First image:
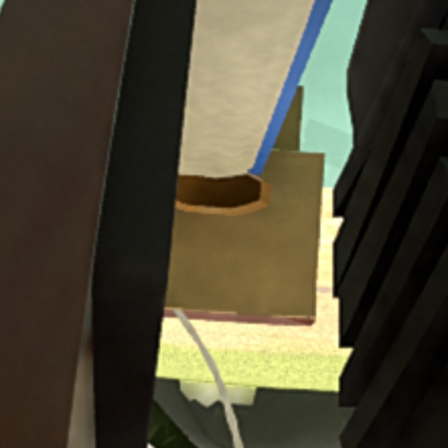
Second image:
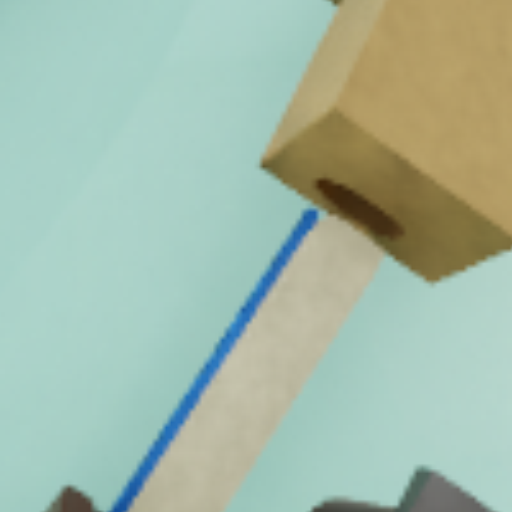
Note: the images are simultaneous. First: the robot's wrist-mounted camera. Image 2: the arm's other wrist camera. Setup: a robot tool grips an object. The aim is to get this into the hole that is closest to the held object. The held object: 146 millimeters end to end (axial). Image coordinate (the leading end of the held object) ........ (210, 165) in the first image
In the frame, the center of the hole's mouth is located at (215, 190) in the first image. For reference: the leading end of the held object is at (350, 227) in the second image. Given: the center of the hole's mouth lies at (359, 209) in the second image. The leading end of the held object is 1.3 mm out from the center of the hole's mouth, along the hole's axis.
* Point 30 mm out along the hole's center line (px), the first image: (220, 197)

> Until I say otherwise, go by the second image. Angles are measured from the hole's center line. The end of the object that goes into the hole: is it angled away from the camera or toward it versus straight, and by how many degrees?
Toward the camera, 16°

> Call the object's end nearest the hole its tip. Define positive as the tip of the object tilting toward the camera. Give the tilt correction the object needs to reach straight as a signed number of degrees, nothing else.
-16

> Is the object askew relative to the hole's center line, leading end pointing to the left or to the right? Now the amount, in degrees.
8 degrees right

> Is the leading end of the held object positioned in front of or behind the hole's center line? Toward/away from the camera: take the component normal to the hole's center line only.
Behind

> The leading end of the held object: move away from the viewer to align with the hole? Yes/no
No
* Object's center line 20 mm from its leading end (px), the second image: (272, 348)
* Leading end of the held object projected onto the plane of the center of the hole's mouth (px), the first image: (210, 165)
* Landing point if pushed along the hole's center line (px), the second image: (353, 220)
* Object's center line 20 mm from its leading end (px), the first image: (224, 111)
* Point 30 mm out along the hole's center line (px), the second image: (273, 397)

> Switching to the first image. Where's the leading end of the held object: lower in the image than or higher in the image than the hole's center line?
Higher

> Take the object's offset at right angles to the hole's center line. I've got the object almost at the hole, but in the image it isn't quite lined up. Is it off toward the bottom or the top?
top
